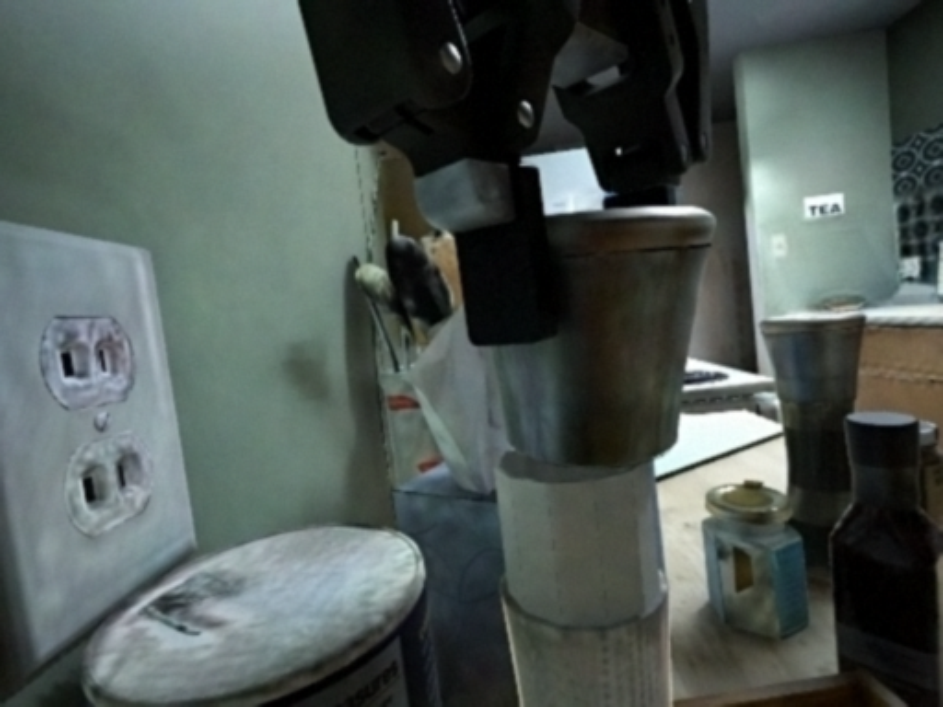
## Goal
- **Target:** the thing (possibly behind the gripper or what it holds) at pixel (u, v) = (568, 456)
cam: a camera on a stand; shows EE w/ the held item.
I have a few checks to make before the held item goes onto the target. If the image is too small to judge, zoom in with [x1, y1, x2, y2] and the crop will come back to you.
[440, 90, 880, 530]
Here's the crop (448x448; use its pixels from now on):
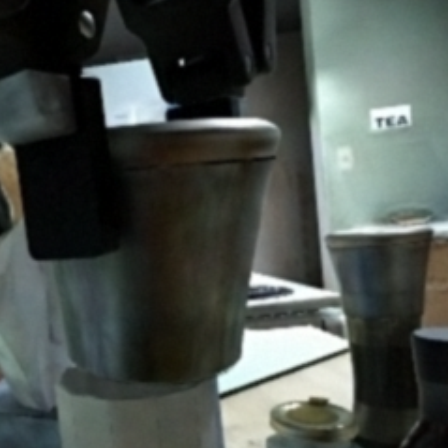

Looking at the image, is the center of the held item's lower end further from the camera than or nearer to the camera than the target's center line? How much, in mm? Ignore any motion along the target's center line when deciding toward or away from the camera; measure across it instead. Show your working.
Leading end at (150, 350), target at (130, 372)
Gap along the axis ≈ 4.6 mm
Pushed straight on, it lands at (152, 365)
Its miss has a component of 5.9 px further from the camera
Scale that way ≈ 1.03 px/mm
Offset = 5.9 / 1.03 = 5.7 mm
Answer: 5.7 mm further

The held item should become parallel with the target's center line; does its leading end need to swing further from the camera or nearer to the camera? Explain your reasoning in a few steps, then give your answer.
If it were straight, the held item would be seen about 75° from end-on
It's seen about 69° from end-on
Its back end leans 75 - 69 = 6° nearer to the camera, so its leading end points further from the camera
Answer: Nearer

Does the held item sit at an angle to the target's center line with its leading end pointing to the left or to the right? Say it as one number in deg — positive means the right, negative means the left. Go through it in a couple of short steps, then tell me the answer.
Leading end at (150, 350)
50 mm back along its center line: (145, 174)
If it were straight, that would be at (132, 176)
The difference has a component of 12.1 px to the right
At about 3.73 px/mm, that's 12.1 / 3.73 = 3.2 mm
Its back end leans asin(3.2 / 50) = 4° that way, so its leading end points to the left
Answer: -4
